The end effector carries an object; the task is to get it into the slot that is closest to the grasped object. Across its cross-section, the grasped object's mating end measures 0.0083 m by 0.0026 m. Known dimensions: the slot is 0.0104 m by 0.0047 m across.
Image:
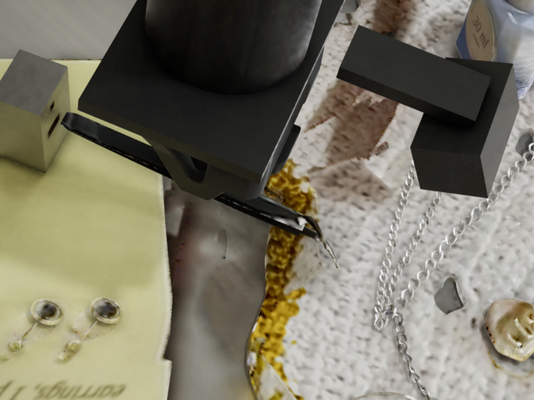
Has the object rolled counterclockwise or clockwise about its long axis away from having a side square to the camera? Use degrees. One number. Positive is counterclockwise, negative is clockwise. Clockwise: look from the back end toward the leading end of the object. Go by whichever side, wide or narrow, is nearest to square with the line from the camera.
-29

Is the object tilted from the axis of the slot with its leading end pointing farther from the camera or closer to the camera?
Closer

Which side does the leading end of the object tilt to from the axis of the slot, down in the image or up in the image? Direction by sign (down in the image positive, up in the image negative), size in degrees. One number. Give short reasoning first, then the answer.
Leading end at (63, 117)
50 mm back along its center line: (175, 169)
If it were straight, that would be at (177, 159)
The difference has a component of 9.4 px down in the image
At about 2.46 px/mm, that's 9.4 / 2.46 = 3.8 mm
Its back end leans asin(3.8 / 50) = 4° that way, so its leading end points up in the image
Answer: -4

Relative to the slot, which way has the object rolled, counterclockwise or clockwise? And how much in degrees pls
Counterclockwise, 1°

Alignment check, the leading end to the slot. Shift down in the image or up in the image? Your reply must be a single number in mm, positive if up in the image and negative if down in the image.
-4.4

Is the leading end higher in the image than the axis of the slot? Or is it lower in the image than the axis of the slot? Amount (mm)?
Higher, 4.4 mm

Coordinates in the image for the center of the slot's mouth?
(53, 125)

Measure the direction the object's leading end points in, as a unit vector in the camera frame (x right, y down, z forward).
[-0.91, -0.42, -0.01]

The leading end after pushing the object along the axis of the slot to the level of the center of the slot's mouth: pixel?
(56, 115)
